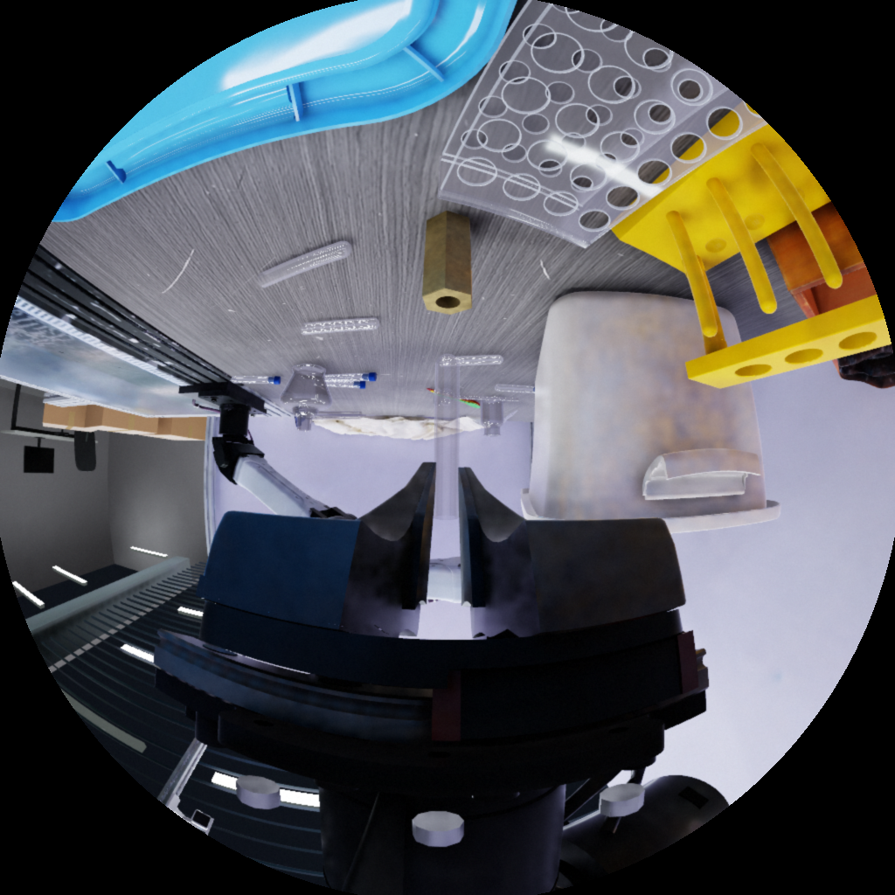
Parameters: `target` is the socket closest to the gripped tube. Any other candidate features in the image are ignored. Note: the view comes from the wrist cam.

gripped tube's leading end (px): (447,354)
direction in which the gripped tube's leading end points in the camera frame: [0.01, -1.00, 0.00]
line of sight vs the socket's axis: 59.7 degrees
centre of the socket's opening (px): (447,302)
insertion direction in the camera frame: [0.01, -1.00, 0.07]
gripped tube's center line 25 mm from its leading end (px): (447,405)
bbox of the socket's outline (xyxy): [435, 296, 460, 308]
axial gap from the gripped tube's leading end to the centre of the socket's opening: 29.0 mm

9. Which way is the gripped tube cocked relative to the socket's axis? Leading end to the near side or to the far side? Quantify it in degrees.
3.6 degrees to the near side
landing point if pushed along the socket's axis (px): (448,302)
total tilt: 3.6 degrees
